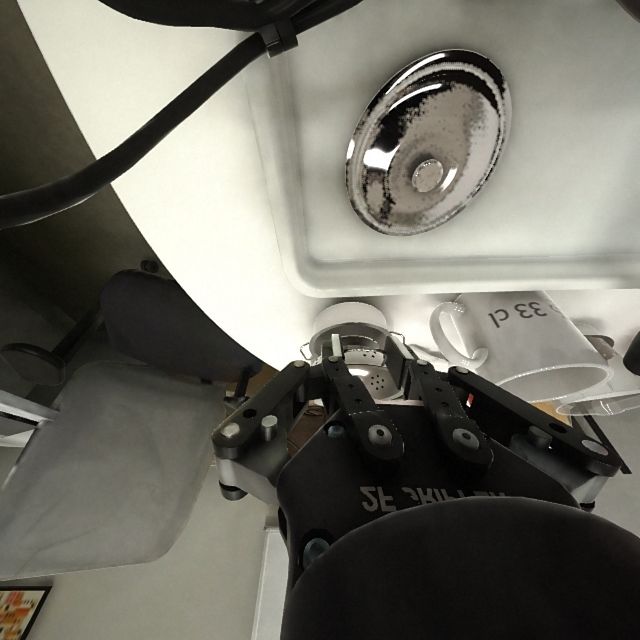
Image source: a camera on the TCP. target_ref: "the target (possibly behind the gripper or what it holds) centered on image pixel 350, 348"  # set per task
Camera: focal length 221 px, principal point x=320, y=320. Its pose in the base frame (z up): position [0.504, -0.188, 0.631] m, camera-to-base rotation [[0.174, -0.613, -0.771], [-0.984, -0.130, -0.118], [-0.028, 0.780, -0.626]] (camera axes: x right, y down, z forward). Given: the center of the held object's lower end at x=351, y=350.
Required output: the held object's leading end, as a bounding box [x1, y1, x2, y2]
[324, 335, 379, 362]

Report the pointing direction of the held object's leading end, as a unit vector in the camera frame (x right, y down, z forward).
[0.04, -0.80, 0.60]

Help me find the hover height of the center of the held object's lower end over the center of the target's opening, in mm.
19

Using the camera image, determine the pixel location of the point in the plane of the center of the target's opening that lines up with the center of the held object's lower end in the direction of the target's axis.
x=350, y=334

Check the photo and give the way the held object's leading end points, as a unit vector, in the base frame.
[0.03, 0.00, -1.00]

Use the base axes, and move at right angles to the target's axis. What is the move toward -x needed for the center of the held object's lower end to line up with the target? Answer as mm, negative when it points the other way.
27

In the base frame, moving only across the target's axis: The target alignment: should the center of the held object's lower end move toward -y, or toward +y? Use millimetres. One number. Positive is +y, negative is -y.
-9

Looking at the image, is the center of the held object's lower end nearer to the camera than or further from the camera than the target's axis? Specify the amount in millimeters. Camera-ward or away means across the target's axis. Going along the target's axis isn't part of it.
Can't tell exactly from this view: probably between 34 mm nearer and 24 mm nearer. I'd look again from closer, or from another side.

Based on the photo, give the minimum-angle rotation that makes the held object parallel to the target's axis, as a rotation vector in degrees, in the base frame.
[0, 2, 0]
